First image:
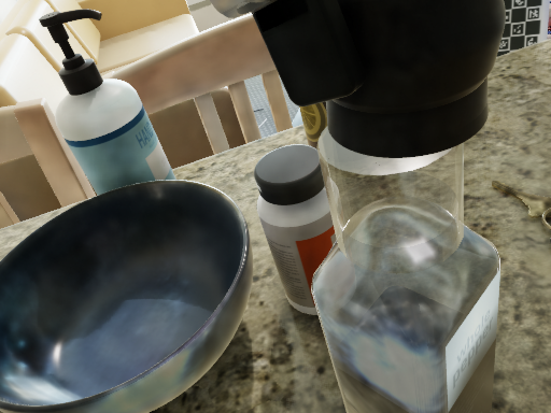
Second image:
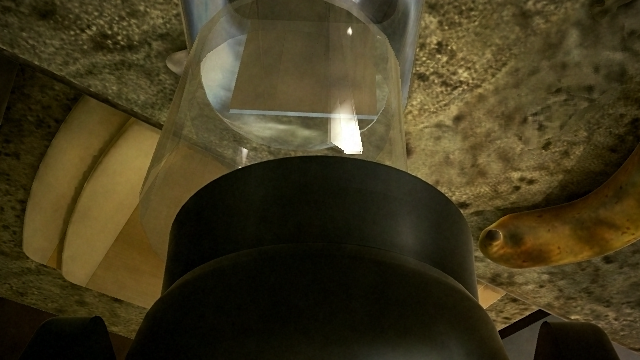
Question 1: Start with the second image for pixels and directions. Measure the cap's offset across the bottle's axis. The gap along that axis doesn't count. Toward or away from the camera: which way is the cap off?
Away from the camera
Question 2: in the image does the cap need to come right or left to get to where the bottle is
left
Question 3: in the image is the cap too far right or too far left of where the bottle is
too far right
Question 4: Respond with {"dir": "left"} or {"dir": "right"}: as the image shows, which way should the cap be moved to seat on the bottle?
{"dir": "left"}
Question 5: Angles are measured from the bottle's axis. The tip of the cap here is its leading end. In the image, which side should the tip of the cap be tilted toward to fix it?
Right
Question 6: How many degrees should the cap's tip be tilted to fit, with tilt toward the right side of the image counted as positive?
2°
